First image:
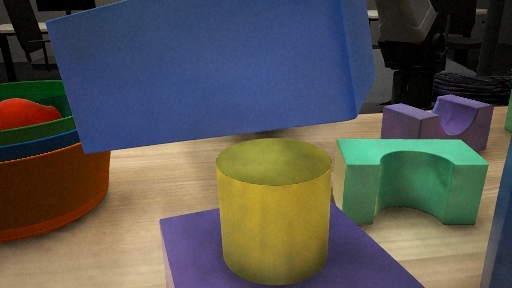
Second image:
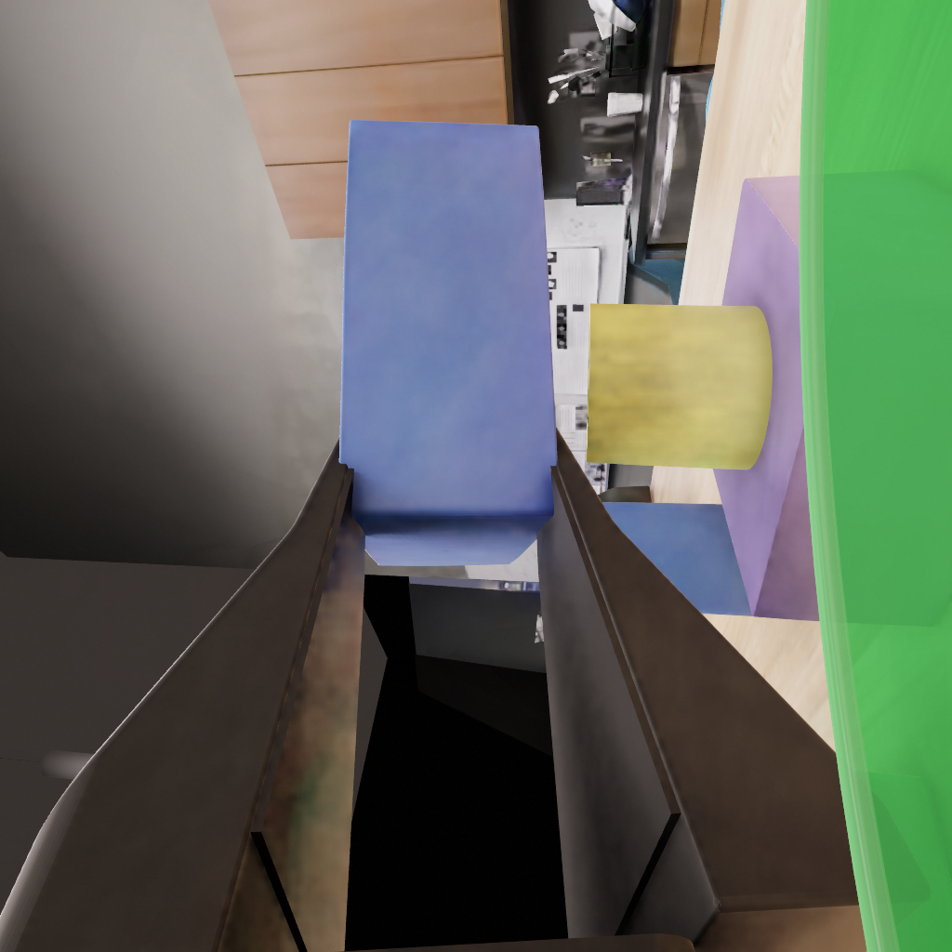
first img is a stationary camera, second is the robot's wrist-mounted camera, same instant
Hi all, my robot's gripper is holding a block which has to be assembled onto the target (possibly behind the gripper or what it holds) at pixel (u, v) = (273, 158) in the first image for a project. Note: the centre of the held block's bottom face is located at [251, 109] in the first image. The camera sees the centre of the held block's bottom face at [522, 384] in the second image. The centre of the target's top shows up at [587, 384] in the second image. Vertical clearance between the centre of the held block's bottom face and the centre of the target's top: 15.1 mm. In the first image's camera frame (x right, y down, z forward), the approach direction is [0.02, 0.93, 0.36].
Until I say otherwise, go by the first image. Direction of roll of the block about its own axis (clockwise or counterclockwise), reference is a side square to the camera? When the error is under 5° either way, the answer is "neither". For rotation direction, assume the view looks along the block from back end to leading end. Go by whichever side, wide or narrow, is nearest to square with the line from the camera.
clockwise
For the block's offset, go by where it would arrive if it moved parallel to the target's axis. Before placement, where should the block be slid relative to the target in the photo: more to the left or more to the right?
It should be slid more to the right.
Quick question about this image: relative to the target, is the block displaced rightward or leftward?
It's displaced leftward.
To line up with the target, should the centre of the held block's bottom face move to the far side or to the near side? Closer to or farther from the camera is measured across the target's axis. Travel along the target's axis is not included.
near side
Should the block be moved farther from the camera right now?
No
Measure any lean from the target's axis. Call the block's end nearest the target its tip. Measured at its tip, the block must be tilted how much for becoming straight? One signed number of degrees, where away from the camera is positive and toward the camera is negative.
+8.0°
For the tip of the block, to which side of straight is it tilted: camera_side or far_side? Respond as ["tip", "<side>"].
["tip", "camera_side"]
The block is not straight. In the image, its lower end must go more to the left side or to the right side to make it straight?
left
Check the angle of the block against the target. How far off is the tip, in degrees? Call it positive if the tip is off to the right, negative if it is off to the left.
+10.2°
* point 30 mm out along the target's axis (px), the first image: [273, 67]
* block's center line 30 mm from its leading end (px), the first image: [233, 16]
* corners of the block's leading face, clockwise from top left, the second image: [540, 119], [563, 516], [510, 567], [500, 313]
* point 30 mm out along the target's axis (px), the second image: [466, 385]
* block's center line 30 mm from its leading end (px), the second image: [394, 383]
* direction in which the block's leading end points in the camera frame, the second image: [1.00, -0.01, 0.07]
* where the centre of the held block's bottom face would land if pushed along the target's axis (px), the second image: [587, 383]
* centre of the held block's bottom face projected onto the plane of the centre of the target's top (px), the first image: [252, 152]
